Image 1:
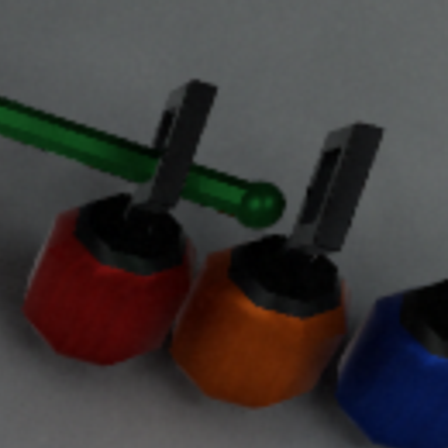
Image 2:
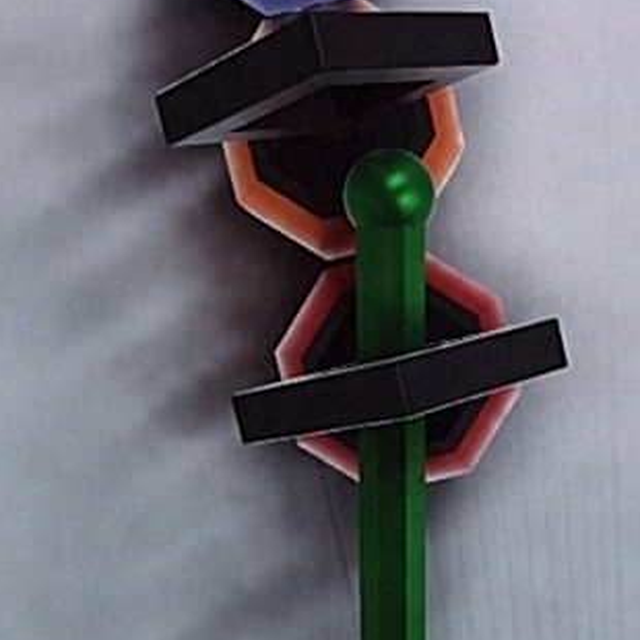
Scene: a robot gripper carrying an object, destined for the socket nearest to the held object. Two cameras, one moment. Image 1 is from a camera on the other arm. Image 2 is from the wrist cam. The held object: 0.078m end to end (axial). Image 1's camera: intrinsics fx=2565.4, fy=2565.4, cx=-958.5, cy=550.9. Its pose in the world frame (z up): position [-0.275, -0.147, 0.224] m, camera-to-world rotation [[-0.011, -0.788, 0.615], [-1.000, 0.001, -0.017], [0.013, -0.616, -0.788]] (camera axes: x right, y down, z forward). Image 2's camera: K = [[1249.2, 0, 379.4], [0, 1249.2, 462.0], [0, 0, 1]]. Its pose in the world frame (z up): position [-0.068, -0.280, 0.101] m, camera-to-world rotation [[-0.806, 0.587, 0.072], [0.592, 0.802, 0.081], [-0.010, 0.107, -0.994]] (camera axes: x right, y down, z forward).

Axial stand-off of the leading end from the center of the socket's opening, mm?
2.6 mm
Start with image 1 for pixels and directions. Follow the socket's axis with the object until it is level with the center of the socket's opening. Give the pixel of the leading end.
[308, 220]
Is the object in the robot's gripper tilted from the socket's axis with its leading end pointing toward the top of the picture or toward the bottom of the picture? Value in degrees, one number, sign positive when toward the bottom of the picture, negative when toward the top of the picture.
4.3
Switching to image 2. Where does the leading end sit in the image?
[389, 148]
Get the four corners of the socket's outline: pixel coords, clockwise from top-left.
[228, 131], [327, 84], [437, 79], [337, 122]
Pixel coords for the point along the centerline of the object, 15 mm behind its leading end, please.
[391, 404]
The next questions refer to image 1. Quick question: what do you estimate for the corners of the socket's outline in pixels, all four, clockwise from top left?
[325, 152], [342, 146], [315, 222], [298, 226]
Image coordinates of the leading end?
[283, 213]
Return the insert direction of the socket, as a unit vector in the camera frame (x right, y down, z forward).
[0.93, 0.30, -0.22]
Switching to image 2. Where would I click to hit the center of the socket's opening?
[332, 105]
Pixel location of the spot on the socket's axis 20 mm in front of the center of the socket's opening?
[416, 453]
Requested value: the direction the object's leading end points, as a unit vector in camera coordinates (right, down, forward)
[-0.01, -0.98, -0.19]
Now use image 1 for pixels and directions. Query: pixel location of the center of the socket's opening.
[320, 187]
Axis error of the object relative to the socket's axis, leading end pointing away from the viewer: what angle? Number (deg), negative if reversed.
-13.4
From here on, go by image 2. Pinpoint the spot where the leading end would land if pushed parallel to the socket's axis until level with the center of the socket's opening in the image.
[378, 102]
